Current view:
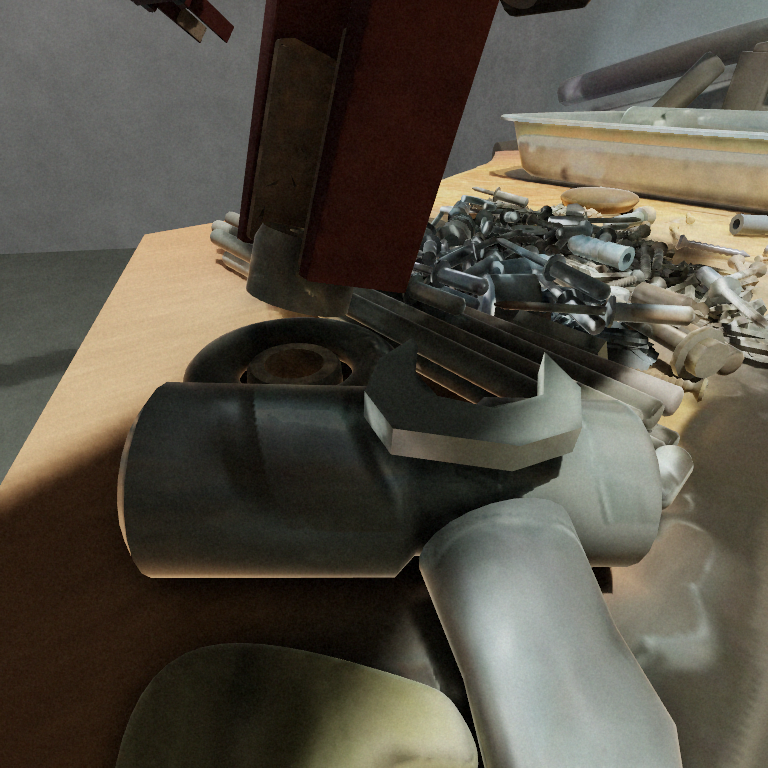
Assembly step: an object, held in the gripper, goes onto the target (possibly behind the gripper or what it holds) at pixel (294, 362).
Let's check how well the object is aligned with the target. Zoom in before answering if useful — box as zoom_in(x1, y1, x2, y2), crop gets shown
zoom_in(210, 240, 390, 420)
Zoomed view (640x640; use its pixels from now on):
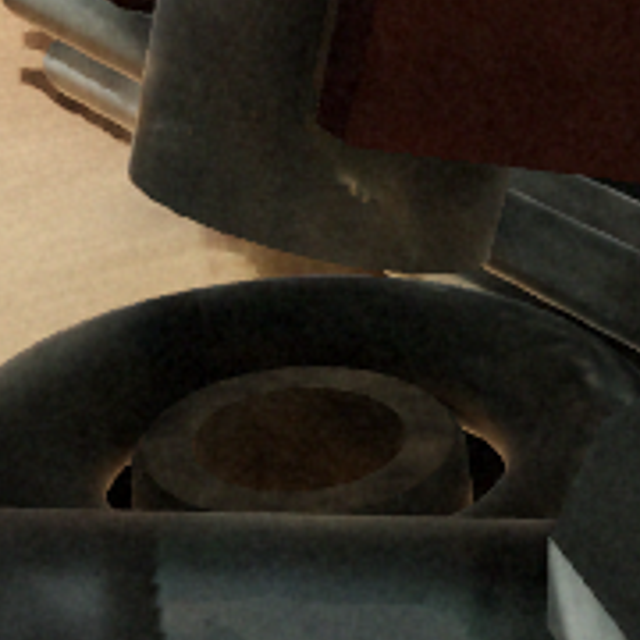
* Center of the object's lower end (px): [313, 210]
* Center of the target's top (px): [300, 436]
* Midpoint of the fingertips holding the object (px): [384, 73]
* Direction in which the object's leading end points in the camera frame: [-0.27, 0.90, 0.35]

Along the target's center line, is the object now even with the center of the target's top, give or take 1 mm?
No
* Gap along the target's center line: 15.3 mm
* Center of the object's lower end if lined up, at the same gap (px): [281, 219]
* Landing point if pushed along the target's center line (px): [329, 426]

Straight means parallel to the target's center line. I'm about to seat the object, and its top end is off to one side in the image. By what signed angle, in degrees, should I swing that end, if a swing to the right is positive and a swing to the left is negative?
-16°

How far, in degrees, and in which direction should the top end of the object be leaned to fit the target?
16° to the left

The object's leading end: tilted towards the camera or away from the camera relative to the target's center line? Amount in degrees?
Towards, 8°
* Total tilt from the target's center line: 18°
